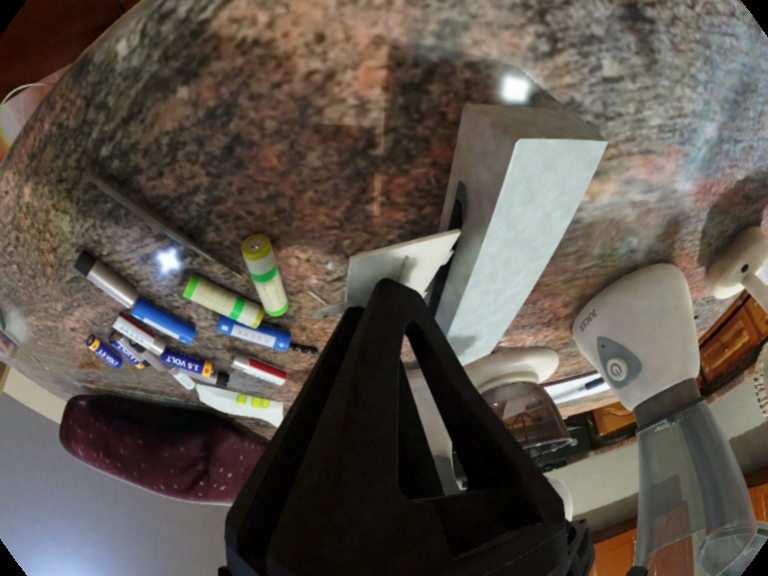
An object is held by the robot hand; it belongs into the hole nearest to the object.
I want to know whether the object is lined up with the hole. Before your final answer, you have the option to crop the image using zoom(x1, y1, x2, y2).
zoom(250, 130, 520, 400)
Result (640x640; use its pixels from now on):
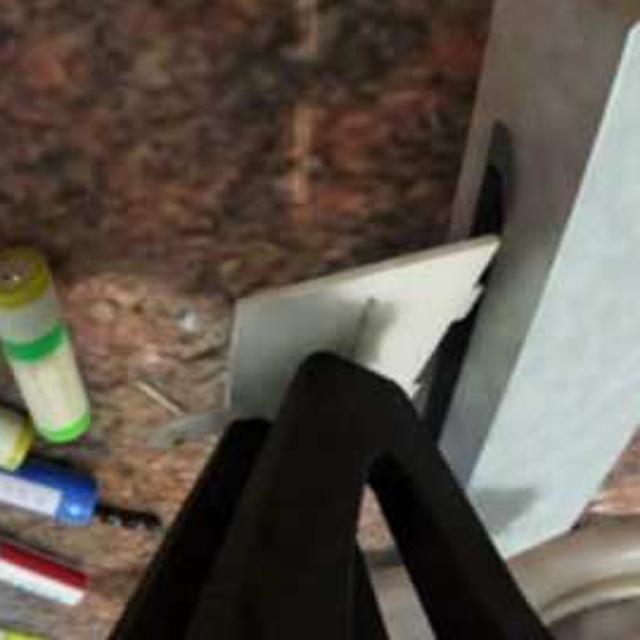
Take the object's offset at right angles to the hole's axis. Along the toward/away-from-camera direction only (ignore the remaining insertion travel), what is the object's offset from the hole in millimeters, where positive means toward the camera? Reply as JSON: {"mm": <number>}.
{"mm": -3}
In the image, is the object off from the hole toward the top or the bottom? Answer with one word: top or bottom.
bottom
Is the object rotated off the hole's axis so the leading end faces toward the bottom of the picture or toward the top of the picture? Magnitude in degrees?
0°
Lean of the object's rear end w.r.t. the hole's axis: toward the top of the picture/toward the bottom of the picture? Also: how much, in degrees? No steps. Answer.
0°
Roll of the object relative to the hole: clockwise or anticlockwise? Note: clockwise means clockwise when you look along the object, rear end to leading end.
clockwise
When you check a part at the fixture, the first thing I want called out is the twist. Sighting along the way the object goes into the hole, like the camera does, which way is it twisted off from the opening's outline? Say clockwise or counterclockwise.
clockwise
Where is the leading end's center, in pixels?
(440, 350)
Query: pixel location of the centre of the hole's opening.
(455, 341)
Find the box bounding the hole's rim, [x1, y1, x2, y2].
[418, 162, 502, 454]
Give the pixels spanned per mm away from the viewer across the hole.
3.1
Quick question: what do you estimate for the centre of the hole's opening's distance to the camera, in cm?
10.9 cm
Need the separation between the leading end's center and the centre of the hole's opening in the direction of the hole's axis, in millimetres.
1 mm
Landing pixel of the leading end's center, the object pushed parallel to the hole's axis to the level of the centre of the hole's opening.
(449, 347)
